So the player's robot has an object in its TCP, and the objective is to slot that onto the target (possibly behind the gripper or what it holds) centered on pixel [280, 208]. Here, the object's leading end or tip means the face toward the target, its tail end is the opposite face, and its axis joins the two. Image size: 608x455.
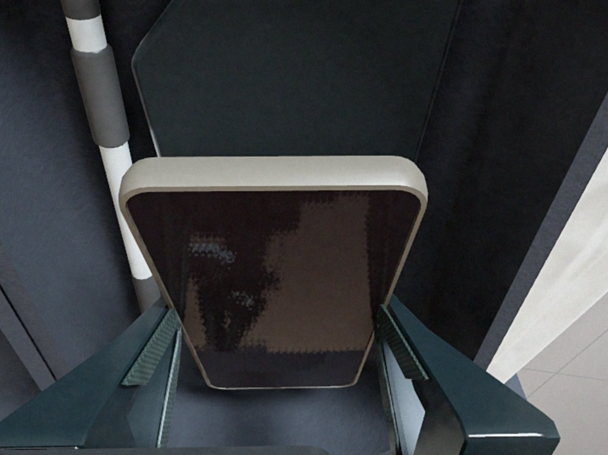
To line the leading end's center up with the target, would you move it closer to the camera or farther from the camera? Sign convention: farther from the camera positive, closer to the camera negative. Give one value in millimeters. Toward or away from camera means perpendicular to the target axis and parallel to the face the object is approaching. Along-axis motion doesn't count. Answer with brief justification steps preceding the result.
Leading end at (279, 301), target at (280, 208)
Gap along the axis ≈ 21.2 mm
Pushed straight on, it lands at (279, 260)
Its miss has a component of 52.0 px farther from the camera
Scale that way ≈ 1.93 px/mm
Offset = 52.0 / 1.93 = 26.9 mm
Answer: -26.9
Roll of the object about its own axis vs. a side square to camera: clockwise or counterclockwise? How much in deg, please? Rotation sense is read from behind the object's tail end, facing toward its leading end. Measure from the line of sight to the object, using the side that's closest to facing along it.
1° counterclockwise
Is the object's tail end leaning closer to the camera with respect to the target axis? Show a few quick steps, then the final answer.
Leading end at (279, 301)
10 mm back along its center line: (279, 326)
If it were straight, that would be at (279, 323)
The difference has a component of 4.1 px farther from the camera
At about 1.7 px/mm, that's 4.1 / 1.7 = 2.4 mm
Its tail end leans asin(2.4 / 10) = 14° that way, so its leading end points closer to the camera
Answer: no
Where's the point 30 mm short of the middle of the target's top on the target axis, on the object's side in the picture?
(280, 268)
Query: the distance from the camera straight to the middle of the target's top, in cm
17.7 cm
